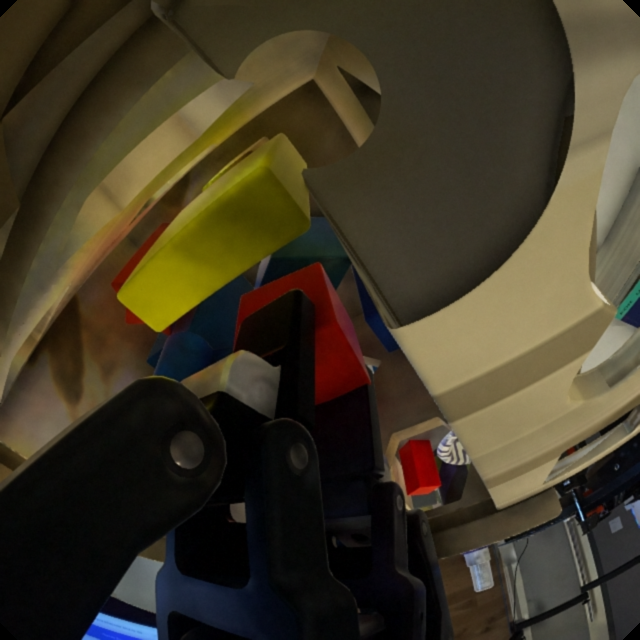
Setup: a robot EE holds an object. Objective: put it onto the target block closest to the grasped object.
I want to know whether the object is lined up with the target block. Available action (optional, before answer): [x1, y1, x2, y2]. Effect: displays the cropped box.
[190, 200, 390, 400]
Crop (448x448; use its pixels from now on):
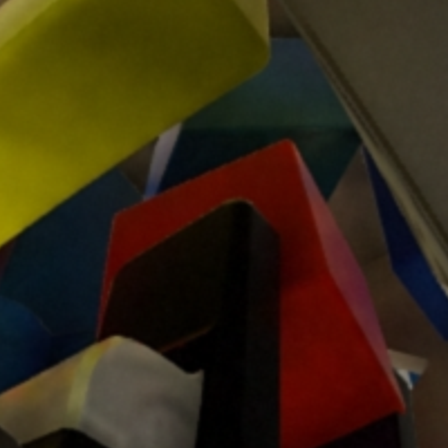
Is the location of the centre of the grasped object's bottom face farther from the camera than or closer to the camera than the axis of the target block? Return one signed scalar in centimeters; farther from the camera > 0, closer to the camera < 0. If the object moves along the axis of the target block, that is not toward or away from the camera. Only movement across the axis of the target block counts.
0.0
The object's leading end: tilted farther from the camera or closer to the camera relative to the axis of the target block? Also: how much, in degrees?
0°
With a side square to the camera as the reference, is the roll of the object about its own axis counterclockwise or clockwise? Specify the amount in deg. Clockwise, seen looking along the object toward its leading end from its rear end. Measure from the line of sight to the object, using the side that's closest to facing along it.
29° counterclockwise
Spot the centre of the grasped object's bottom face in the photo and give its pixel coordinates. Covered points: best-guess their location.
(242,245)
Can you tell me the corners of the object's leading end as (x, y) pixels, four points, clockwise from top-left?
(109,213), (290,134), (365,275), (204,332)
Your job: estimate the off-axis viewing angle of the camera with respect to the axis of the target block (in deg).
35
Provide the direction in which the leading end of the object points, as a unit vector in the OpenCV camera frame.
[-0.04, -0.66, 0.75]
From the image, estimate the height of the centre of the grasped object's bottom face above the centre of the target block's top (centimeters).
1.3
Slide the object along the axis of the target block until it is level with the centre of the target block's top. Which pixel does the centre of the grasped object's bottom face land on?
(242,197)
